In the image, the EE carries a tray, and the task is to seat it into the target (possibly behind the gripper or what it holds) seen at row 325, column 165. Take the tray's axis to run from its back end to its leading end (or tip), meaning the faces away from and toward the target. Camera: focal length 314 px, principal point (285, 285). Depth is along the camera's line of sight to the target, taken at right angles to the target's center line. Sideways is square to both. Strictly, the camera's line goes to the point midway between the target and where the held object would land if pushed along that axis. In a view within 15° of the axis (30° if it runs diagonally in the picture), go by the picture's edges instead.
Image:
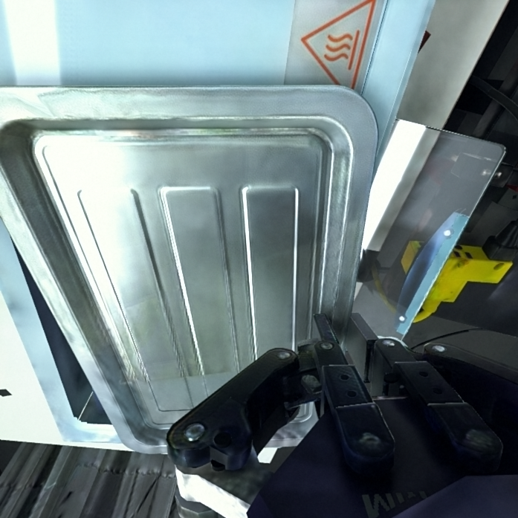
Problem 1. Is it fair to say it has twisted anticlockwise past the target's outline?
Yes

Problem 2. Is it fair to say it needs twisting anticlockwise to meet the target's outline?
No

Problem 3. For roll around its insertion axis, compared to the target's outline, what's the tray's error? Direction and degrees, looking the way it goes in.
Counterclockwise 10°

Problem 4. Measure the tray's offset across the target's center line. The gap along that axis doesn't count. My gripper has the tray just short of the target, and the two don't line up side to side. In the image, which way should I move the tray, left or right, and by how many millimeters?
Left, 26.0 mm

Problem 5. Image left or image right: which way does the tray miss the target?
Image right

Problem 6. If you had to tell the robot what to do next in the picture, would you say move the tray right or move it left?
I'd say move it left.

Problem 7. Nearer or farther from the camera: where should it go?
farther

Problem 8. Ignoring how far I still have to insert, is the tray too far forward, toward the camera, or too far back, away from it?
It's too far forward.

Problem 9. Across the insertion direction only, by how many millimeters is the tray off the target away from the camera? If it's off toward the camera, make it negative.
-16.8 mm
